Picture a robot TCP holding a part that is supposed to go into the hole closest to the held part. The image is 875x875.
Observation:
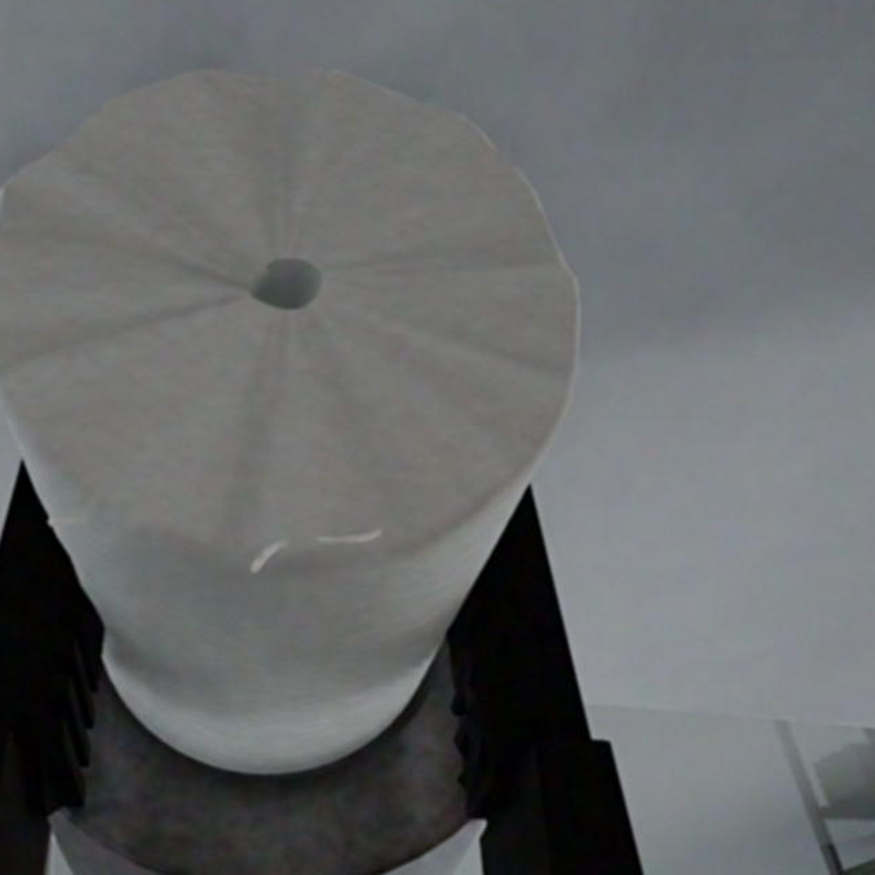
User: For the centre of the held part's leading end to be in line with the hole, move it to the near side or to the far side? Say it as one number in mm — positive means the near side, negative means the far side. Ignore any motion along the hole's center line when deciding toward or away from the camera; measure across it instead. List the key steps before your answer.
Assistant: Leading end at [265, 605], hole at [267, 604]
Gap along the axis ≈ 4.0 mm
Pushed straight in, it lands at [265, 619]
Its miss has a component of 15.6 px to the near side
Scale that way ≈ 6.72 px/mm
Offset = 15.6 / 6.72 = 2.3 mm
Final answer: -2.3
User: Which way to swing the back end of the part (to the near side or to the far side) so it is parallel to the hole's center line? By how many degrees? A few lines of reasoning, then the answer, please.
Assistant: If it were straight, the part would be seen about 29° from end-on
It's seen about 20° from end-on
Its back end leans 29 - 20 = 9° to the near side, so its leading end points to the far side
Final answer: far side, 9°
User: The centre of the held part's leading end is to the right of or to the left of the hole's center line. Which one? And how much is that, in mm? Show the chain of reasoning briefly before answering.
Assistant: Leading end at [265, 605], hole at [267, 604]
Gap along the axis ≈ 4.0 mm
Pushed straight in, it lands at [265, 619]
Its miss has a component of 2.0 px left
Scale that way ≈ 7.62 px/mm
Offset = 2.0 / 7.62 = 0.3 mm
Final answer: left, 0.3 mm
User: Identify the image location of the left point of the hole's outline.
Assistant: [87, 597]
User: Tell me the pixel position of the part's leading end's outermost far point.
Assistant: [271, 455]
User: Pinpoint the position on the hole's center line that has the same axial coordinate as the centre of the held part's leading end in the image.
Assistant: [268, 589]
